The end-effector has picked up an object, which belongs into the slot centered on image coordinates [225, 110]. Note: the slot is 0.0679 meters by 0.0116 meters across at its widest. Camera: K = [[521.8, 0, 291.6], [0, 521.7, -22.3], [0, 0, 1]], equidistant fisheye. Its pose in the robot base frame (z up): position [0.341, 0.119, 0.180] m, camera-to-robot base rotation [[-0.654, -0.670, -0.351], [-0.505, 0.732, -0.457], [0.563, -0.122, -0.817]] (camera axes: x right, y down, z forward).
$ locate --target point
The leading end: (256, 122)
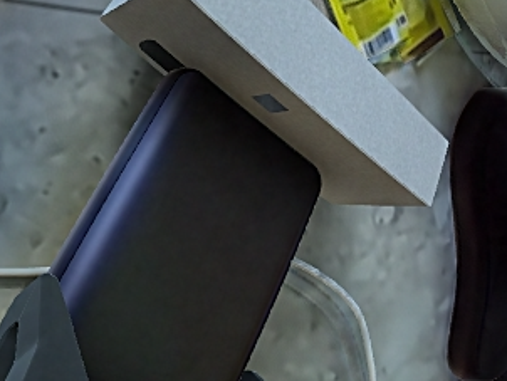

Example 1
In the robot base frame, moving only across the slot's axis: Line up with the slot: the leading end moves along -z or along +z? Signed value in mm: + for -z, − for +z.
8
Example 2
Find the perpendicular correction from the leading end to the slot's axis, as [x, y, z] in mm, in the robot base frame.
[7.5, 1.6, -7.5]
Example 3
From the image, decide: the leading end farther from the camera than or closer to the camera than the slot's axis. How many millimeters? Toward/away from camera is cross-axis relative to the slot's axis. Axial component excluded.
closer, 3 mm
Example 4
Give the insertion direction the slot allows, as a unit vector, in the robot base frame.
[0.00, -0.98, -0.21]
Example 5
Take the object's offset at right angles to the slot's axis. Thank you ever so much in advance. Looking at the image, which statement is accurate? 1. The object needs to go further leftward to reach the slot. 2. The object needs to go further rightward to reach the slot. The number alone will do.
1
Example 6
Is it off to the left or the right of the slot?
right
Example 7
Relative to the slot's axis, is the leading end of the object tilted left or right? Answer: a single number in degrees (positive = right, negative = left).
-1
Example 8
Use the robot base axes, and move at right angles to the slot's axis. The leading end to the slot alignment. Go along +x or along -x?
+x
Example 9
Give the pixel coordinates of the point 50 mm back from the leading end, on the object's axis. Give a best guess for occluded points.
(183, 269)
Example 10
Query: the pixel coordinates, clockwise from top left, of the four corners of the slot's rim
(135, 44), (152, 37), (308, 165), (285, 165)
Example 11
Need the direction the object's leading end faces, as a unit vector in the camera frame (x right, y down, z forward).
[0.36, -0.69, 0.63]
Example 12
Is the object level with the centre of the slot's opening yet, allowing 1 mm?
yes
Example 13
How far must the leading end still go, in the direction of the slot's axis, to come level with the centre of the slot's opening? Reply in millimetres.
0 mm
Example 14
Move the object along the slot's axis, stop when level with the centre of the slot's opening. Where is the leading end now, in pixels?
(256, 121)
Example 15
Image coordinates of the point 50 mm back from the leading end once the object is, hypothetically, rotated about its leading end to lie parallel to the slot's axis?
(182, 268)
